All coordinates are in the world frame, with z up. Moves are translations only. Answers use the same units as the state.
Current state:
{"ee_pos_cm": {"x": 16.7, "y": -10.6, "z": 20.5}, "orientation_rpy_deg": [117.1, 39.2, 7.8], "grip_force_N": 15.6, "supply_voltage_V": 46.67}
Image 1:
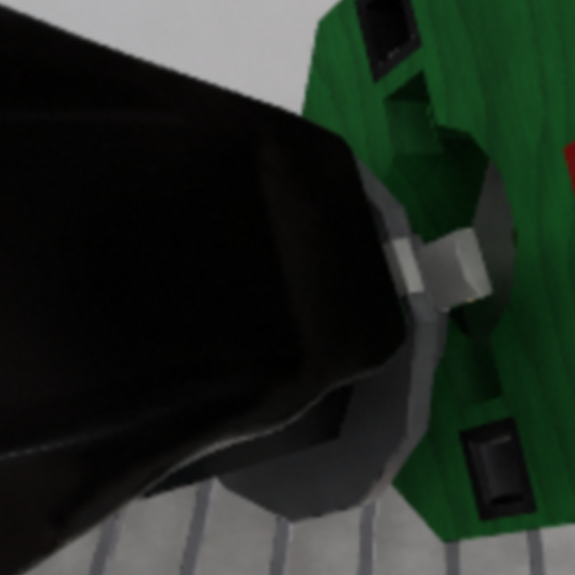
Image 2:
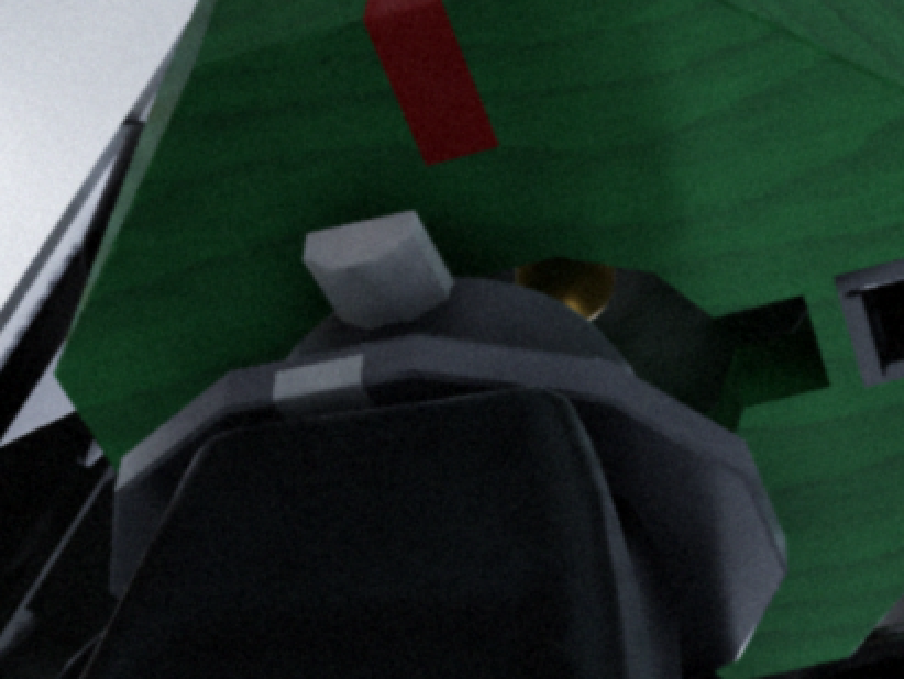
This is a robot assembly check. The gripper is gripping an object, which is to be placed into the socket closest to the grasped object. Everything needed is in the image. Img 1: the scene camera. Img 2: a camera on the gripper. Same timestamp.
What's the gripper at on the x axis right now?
16.7

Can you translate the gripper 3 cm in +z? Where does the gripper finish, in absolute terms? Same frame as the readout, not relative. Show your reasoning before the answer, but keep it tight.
Now at {"x": 16.7, "y": -10.6, "z": 20.5}
Move by {"x": 0.0, "y": 0.0, "z": 3.0}
x: 16.7 + 0.0 = 16.7
y: -10.6 + 0.0 = -10.6
z: 20.5 + 3.0 = 23.5
=> {"x": 16.7, "y": -10.6, "z": 23.5}
